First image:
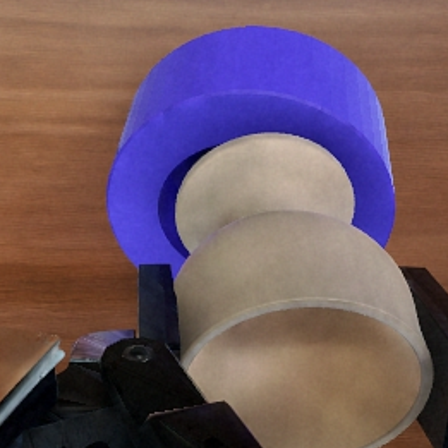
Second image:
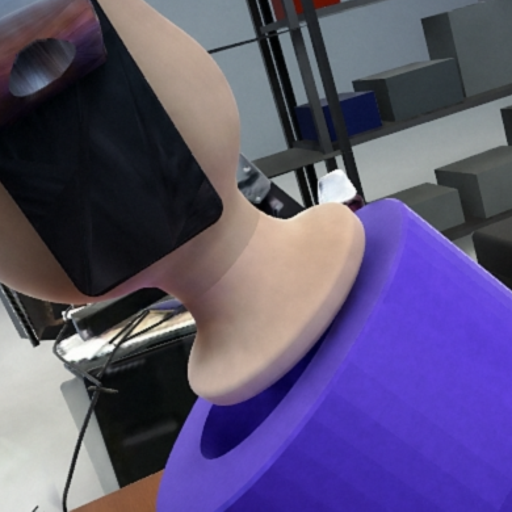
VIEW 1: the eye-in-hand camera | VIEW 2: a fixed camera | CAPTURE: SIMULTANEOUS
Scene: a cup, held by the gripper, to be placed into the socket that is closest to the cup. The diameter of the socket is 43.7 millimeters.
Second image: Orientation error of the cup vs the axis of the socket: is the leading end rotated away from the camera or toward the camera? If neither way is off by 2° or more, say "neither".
away

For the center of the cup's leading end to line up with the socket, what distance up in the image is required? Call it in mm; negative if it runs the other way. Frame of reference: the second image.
-7

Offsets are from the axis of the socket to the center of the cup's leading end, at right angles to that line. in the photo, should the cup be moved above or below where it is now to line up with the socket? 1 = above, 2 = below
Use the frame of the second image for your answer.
2

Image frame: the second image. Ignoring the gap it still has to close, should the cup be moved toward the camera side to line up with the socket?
No

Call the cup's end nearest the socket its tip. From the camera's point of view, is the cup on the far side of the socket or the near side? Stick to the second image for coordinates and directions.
The near side
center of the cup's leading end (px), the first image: (261, 204)
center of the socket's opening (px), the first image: (244, 215)
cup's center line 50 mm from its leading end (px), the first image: (293, 361)
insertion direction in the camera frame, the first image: [0.19, -0.63, 0.75]
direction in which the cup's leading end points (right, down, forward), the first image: [0.04, -0.61, 0.79]
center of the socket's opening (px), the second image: (274, 351)
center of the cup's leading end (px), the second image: (283, 307)
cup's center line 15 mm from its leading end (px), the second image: (220, 255)
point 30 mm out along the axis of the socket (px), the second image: (137, 252)
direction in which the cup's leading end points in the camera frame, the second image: [0.70, 0.62, 0.36]
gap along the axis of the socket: 4 mm
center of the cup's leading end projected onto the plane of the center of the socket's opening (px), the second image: (302, 321)
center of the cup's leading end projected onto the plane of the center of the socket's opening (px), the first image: (262, 193)
